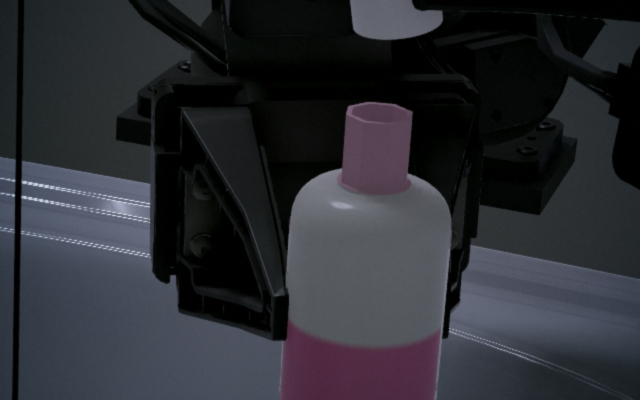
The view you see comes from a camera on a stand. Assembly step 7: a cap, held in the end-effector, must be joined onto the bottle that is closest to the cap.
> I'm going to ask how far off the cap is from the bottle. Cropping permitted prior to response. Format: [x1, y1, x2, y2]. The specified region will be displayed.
[260, 0, 490, 230]
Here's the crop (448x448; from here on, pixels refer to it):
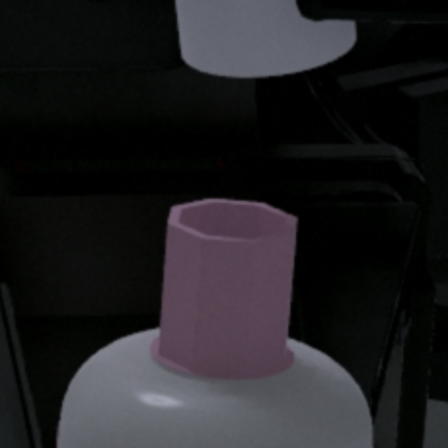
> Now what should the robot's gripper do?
Tilt the cap's rear end 10° right and 5° to the far side, pivoting on its lower end. Move the cap 2.7 mm left and 2.7 mm to the near side. Then push it straight on.
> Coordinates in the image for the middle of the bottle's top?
(233, 220)
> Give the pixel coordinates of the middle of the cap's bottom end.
(268, 44)
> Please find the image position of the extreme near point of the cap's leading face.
(267, 76)
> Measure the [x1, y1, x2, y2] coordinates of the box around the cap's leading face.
[181, 13, 356, 77]
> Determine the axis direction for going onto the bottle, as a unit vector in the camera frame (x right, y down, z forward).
[-0.07, 0.93, 0.36]
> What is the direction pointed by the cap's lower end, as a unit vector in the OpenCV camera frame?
[0.11, 0.90, 0.42]
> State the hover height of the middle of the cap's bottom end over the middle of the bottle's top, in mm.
24.3
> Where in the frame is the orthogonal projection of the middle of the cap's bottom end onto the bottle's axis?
(247, 48)
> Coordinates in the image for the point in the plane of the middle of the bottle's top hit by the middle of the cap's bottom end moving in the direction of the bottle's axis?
(254, 215)
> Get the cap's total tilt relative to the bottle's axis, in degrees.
11
